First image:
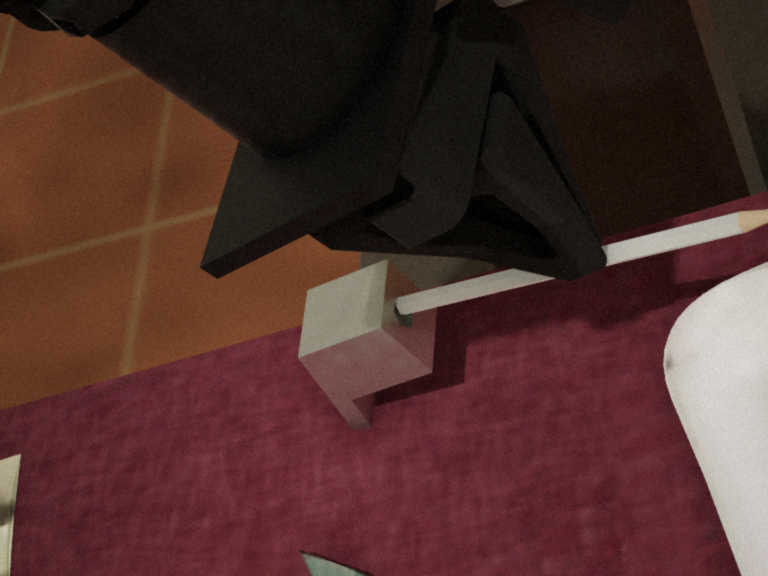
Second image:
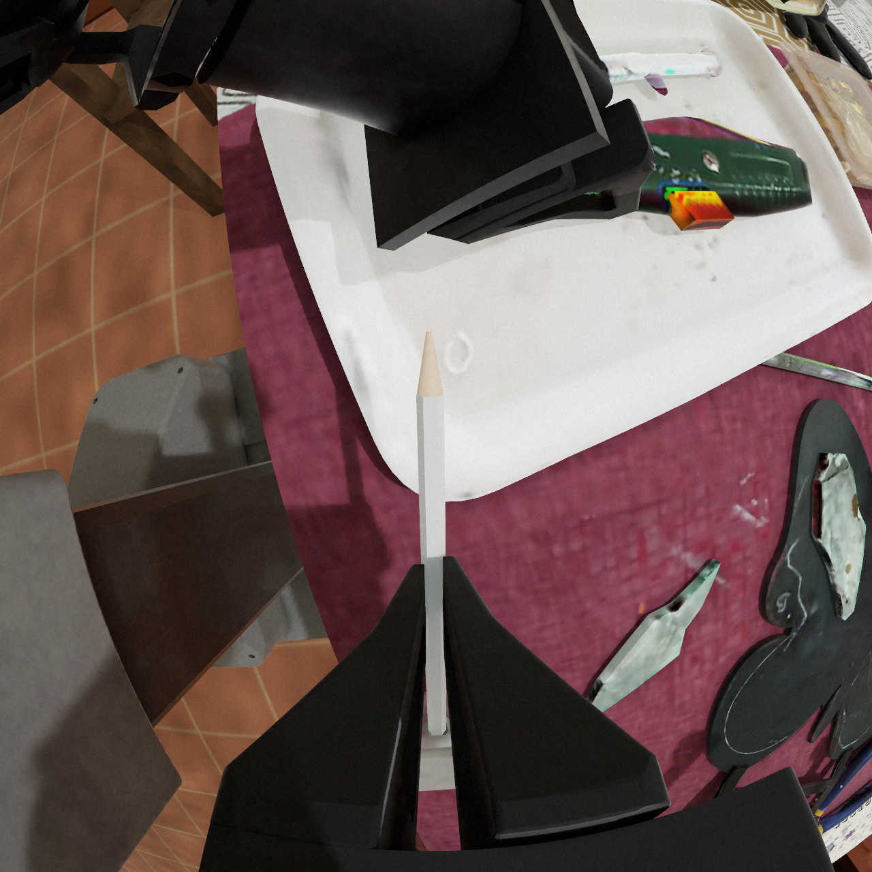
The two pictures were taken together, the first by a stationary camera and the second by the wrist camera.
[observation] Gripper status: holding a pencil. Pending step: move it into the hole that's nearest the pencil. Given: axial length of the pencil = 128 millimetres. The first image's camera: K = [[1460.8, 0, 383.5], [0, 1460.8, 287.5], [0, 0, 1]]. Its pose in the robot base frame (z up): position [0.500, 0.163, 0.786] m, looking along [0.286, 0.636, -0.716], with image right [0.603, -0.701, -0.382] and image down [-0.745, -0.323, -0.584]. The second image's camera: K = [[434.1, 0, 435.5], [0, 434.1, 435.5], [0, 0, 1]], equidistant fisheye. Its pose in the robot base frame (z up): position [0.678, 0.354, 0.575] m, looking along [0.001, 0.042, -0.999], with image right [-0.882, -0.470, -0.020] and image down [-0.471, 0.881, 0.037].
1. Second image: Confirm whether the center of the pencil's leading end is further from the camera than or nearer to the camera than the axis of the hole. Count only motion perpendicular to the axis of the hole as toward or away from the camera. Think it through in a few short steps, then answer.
The second image: leading end at (437, 729), hole at (437, 725)
The first image: leading end at (401, 306), hole at (403, 312)
Let g be the gap along the axis, d the offset away from the second image's camera, and s the offset to the right in the second image
s ≈ -0.6 mm
In the second image it looks -1.5 mm out along the axis: 0.59 g + 0.8 d = -1.5
In the first image it looks 0.3 mm out along the axis: 0.86 g + 0.42 d - 0.28 s = 0.3
Solving: g = 1.7 mm, d = -3.1 mm
So: nearer

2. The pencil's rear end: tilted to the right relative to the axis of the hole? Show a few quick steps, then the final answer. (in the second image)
Leading end at (437, 729)
50 mm back along its center line: (434, 625)
If it were straight, that would be at (414, 628)
The difference has a component of 20.9 px to the right
At about 3.6 px/mm, that's 20.9 / 3.6 = 5.8 mm
Its rear end leans asin(5.8 / 50) = 7° that way, so its leading end points to the left
So: yes

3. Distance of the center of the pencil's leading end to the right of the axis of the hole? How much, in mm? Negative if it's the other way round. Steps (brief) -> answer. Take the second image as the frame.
Leading end at (437, 729), hole at (437, 725)
Gap along the axis ≈ 1.7 mm
Pushed straight in, it lands at (437, 732)
Its miss has a component of 1.6 px to the left
Scale that way ≈ 2.86 px/mm
Offset = 1.6 / 2.86 = 0.6 mm
So: -0.6
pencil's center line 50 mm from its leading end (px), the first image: (538, 272)
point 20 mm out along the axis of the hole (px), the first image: (456, 293)
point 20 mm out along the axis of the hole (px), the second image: (430, 691)
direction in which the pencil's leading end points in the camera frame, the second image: [0.02, 0.97, 0.26]
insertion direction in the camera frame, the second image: [0.13, 0.95, 0.27]
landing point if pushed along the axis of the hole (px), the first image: (397, 307)
